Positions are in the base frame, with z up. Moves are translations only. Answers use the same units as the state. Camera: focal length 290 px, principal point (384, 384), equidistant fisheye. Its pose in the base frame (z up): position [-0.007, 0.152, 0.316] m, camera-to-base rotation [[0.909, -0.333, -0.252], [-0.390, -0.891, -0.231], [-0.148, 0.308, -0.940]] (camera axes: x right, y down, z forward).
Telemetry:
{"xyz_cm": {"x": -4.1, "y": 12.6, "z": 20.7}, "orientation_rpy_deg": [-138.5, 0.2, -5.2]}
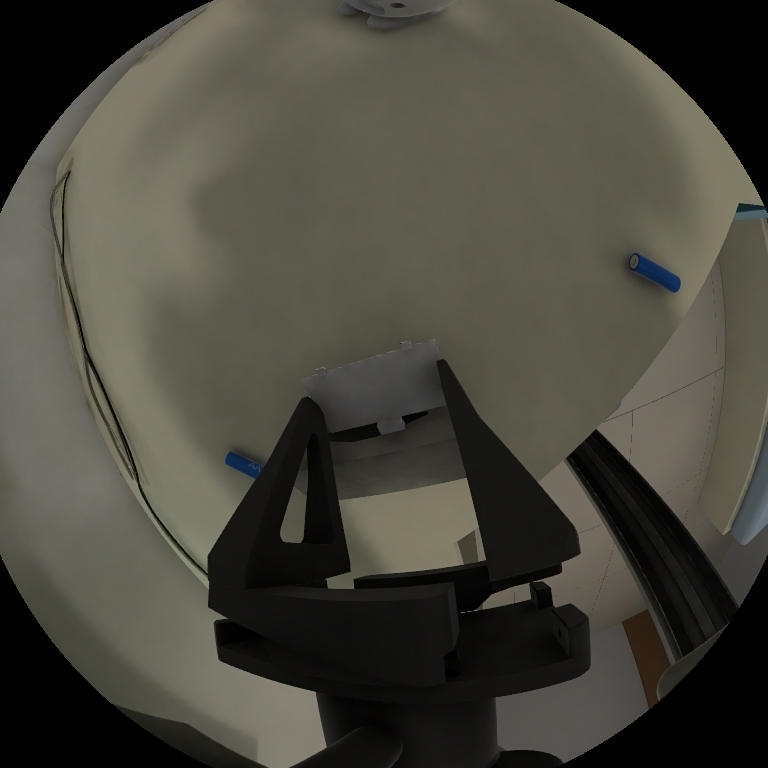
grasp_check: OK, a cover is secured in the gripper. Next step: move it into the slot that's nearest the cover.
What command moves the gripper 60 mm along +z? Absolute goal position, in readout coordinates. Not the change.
{"x": -4.1, "y": 12.6, "z": 26.7}
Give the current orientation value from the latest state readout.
[-138.5, 0.2, -5.2]
